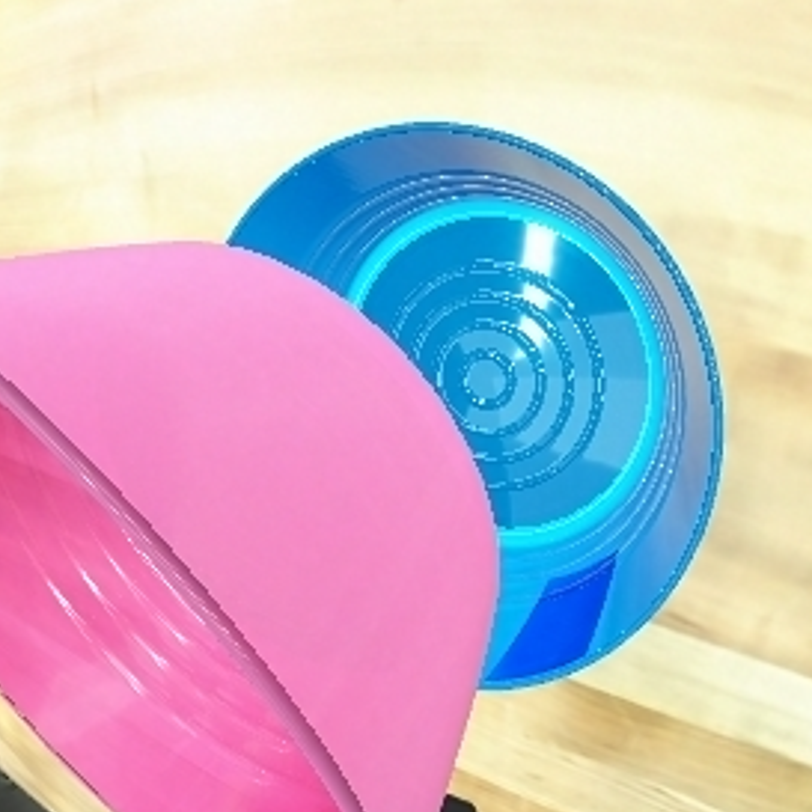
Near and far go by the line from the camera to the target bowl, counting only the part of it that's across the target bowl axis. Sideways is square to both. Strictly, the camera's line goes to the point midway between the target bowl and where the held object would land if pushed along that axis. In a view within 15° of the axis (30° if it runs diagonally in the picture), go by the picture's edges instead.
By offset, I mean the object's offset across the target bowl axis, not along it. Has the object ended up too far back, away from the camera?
Yes
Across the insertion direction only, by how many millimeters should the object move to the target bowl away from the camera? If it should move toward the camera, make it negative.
-18 mm
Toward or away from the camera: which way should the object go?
Toward the camera
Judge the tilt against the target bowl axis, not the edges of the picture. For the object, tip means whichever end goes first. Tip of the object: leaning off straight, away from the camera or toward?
Toward
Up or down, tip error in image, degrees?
Up 10°
